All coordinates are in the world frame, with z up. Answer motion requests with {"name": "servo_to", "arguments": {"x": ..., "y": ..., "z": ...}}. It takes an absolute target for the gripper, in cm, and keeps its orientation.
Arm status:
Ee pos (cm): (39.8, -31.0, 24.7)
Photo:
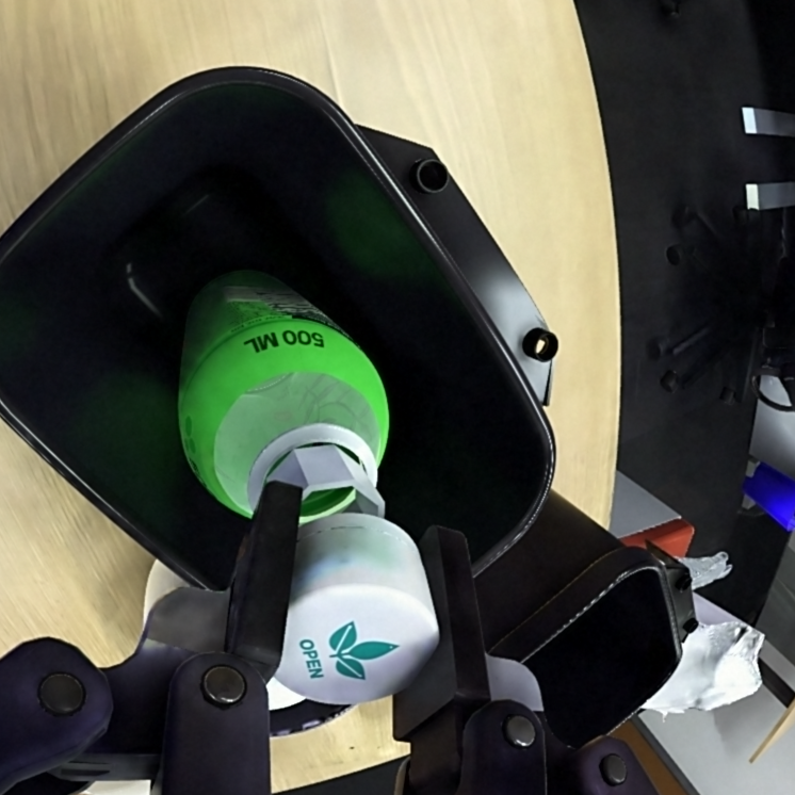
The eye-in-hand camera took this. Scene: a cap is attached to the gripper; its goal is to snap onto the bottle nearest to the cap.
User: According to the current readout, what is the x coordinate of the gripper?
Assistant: 39.8 cm
